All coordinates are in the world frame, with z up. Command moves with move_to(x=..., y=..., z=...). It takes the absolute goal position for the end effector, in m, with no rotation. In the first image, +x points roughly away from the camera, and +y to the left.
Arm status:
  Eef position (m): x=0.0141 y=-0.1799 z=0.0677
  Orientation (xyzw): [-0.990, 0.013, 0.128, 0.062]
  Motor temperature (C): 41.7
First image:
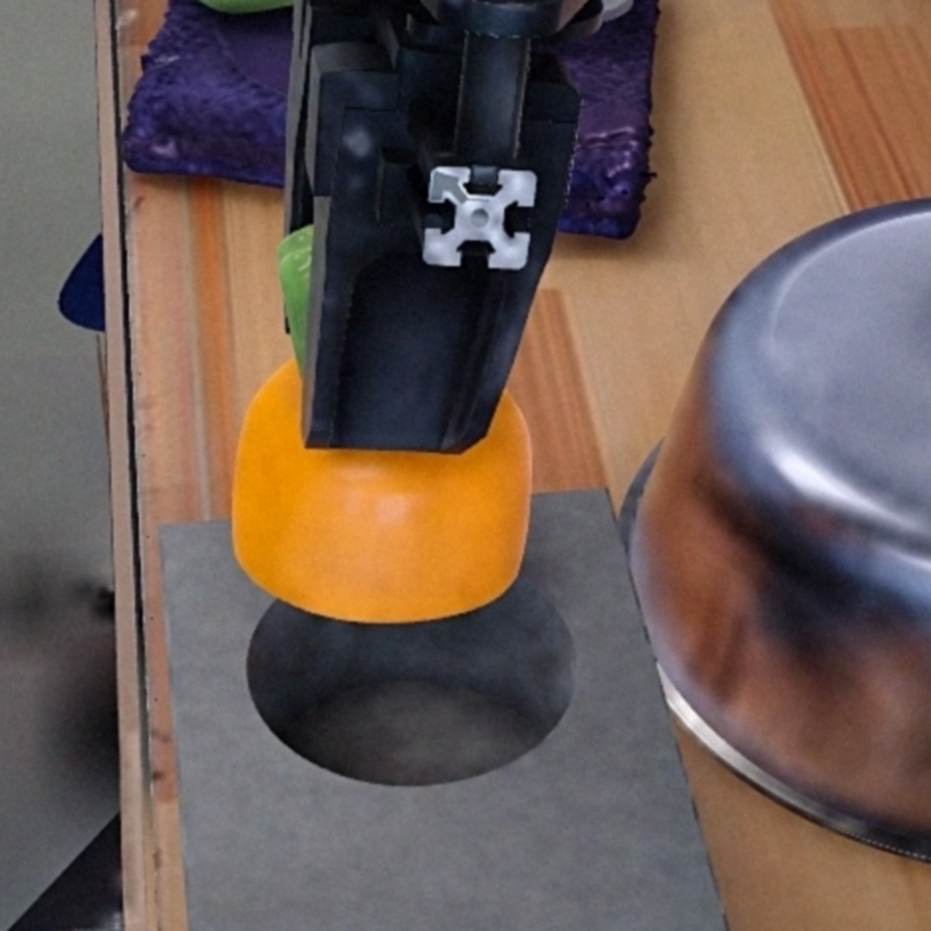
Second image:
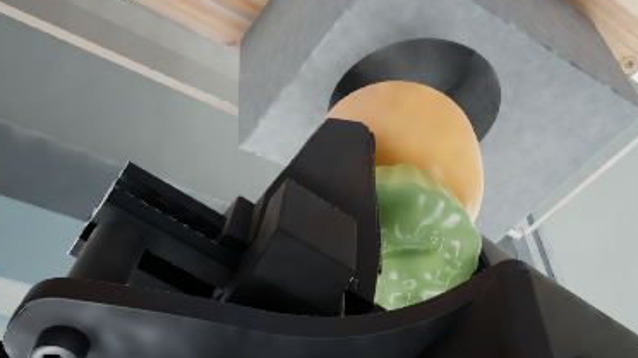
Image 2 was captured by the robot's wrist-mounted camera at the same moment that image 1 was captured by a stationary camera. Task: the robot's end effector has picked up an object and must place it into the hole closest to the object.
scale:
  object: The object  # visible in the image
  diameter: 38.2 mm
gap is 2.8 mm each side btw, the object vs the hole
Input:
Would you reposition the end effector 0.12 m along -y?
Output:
move_to(x=0.0141, y=-0.2999, z=0.0677)
